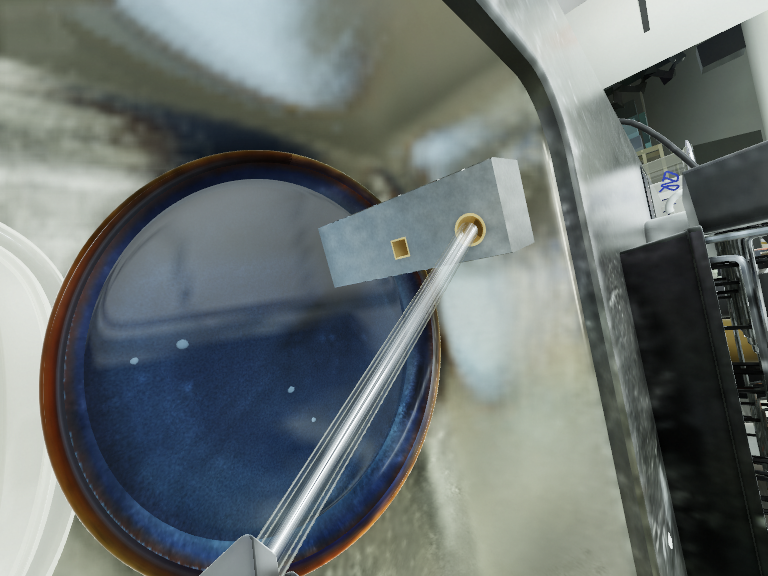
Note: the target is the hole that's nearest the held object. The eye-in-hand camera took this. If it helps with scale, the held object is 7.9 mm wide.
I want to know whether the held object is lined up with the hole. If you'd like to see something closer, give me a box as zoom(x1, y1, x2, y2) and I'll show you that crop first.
zoom(420, 180, 520, 280)
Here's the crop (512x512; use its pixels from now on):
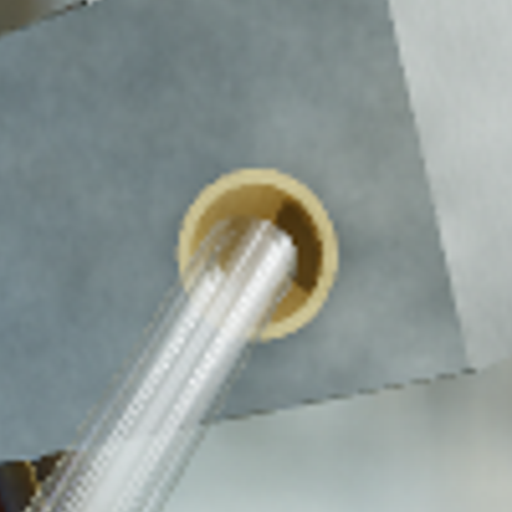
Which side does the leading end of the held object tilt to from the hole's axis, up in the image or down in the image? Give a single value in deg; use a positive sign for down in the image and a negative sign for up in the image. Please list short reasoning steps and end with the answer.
Leading end at (249, 257)
30 mm back along its center line: (122, 466)
If it were straight, that would be at (58, 308)
The difference has a component of 170.3 px down in the image
At about 14.19 px/mm, that's 170.3 / 14.19 = 12.0 mm
Its rear end leans asin(12.0 / 30) = 24° that way, so its leading end points up in the image
Answer: -24
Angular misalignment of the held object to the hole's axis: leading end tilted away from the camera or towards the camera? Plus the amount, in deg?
1° away
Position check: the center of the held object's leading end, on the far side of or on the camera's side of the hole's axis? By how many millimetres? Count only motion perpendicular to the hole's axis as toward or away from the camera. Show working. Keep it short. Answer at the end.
Leading end at (249, 257), hole at (254, 255)
Gap along the axis ≈ 1.9 mm
Pushed straight in, it lands at (259, 255)
Its miss has a component of 4.8 px towards the camera
Scale that way ≈ 11.21 px/mm
Offset = 4.8 / 11.21 = 0.4 mm
Answer: 0.4 mm to the camera's side
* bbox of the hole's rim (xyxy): [190, 183, 322, 326]
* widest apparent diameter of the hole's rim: 143 px
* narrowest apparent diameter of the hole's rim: 132 px
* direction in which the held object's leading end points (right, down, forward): [0.47, -0.61, 0.64]
